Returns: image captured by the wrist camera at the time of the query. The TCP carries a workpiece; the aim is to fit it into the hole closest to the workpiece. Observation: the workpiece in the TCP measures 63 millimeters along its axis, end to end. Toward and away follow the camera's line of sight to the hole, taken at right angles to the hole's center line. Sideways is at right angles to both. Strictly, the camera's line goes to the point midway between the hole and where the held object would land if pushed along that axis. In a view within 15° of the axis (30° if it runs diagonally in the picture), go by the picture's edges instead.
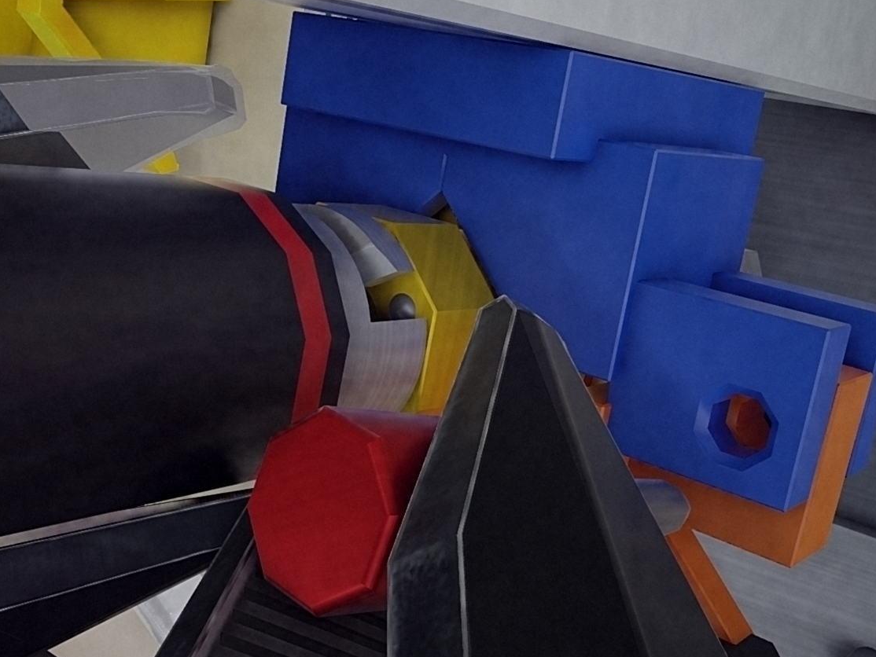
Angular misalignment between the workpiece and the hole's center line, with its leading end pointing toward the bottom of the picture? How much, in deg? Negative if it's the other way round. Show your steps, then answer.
Leading end at (680, 508)
50 mm back along its center line: (416, 509)
If it were straight, that would be at (429, 623)
The difference has a component of 109.6 px toward the top of the picture
At about 12.04 px/mm, that's 109.6 / 12.04 = 9.1 mm
Its back end leans asin(9.1 / 50) = 10° that way, so its leading end points toward the bottom of the picture
Final answer: 10
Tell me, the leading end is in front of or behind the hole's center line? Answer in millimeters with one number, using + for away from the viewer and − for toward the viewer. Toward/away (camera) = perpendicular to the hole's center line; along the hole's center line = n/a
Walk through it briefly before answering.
Leading end at (680, 508), hole at (735, 427)
Gap along the axis ≈ 6.1 mm
Pushed straight in, it lands at (701, 498)
Its miss has a component of 60.2 px away from the viewer
Scale that way ≈ 7.78 px/mm
Offset = 60.2 / 7.78 = 7.7 mm
Final answer: 7.7
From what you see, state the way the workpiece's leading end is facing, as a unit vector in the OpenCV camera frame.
[0.63, 0.11, 0.77]
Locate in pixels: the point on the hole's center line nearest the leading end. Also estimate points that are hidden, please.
(714, 434)
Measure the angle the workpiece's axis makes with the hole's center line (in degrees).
11°
